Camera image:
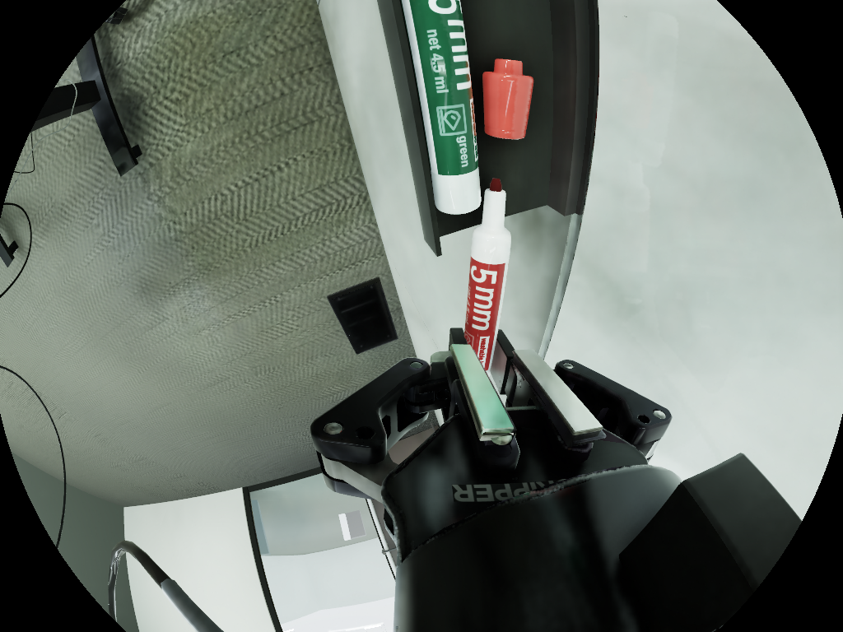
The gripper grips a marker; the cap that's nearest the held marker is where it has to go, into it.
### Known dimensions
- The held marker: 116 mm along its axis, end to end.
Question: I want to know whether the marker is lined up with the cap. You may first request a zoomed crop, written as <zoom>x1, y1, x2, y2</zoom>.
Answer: <zoom>440, 100, 600, 260</zoom>
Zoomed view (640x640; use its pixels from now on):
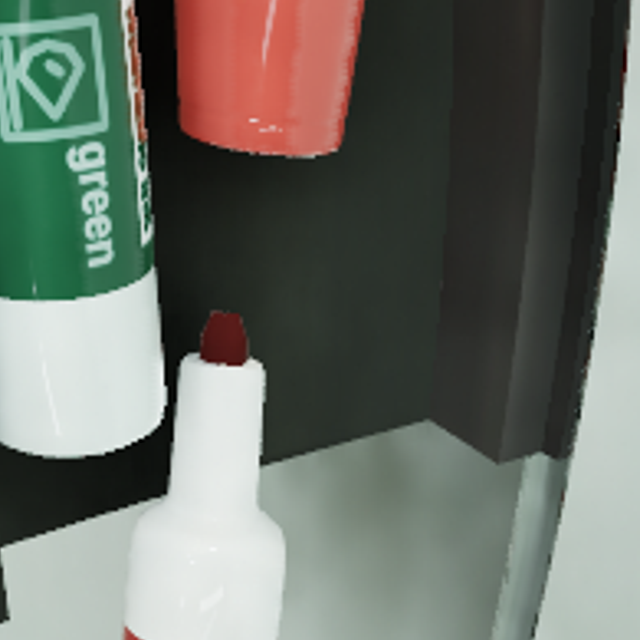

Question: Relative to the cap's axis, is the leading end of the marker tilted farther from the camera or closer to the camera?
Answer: Farther

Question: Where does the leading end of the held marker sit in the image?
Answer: (225, 313)

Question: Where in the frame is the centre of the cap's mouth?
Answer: (260, 136)

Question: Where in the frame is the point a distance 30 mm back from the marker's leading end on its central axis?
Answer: (205, 582)

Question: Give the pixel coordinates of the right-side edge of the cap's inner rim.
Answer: (330, 145)

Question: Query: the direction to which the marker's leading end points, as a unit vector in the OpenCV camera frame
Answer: [-0.02, -0.81, -0.58]

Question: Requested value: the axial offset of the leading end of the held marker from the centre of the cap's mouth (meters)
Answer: 0.0188 m

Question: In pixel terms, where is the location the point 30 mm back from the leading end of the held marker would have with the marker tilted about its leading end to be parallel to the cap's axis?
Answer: (201, 555)

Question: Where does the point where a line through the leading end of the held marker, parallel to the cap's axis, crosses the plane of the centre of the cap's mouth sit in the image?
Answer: (239, 136)

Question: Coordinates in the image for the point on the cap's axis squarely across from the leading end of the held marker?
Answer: (245, 311)
